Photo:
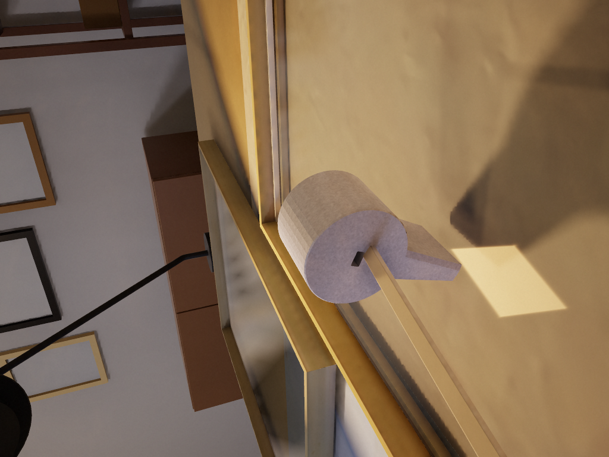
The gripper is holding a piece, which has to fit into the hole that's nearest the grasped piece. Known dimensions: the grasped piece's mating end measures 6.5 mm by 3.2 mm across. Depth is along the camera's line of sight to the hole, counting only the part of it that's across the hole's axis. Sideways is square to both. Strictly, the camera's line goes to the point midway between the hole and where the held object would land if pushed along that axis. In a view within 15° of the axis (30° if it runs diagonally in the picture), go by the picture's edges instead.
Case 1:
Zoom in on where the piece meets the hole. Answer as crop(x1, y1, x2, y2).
crop(330, 210, 430, 310)
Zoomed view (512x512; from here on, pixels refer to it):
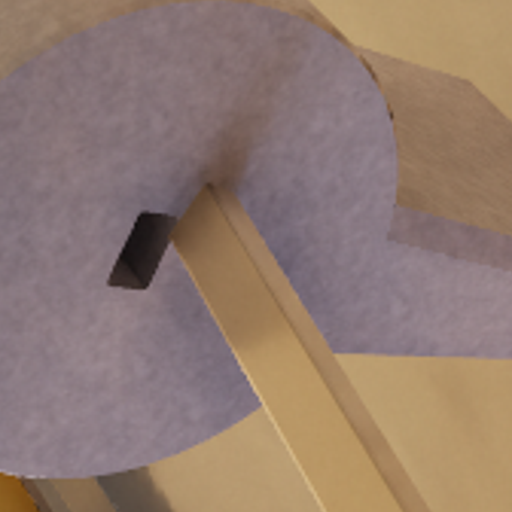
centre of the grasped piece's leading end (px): (201, 216)
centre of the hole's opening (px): (143, 251)
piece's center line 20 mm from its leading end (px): (289, 355)
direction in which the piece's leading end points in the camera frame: [-0.22, -0.48, 0.85]

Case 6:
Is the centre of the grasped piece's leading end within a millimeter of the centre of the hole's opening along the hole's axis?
yes
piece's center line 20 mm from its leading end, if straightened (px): (318, 360)
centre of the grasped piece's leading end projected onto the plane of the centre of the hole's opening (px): (199, 212)

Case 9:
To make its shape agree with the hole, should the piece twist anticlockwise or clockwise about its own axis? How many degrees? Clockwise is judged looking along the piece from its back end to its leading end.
10 degrees anticlockwise

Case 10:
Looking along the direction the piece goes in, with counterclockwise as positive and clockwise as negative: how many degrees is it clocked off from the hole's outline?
-10°

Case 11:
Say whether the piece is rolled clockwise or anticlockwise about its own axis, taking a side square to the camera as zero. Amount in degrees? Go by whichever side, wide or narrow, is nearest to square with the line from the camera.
29 degrees anticlockwise

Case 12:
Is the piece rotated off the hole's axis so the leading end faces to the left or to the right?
right

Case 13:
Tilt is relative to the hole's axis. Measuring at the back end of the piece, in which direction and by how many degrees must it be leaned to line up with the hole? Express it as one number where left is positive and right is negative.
-4°

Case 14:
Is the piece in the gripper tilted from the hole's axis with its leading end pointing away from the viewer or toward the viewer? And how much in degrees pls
6 degrees away

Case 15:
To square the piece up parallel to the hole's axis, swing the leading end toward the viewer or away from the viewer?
toward

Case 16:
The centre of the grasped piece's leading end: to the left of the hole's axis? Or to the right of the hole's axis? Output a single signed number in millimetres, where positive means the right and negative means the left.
5.5

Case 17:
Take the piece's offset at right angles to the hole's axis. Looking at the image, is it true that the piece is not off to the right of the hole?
No
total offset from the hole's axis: 5.5 mm
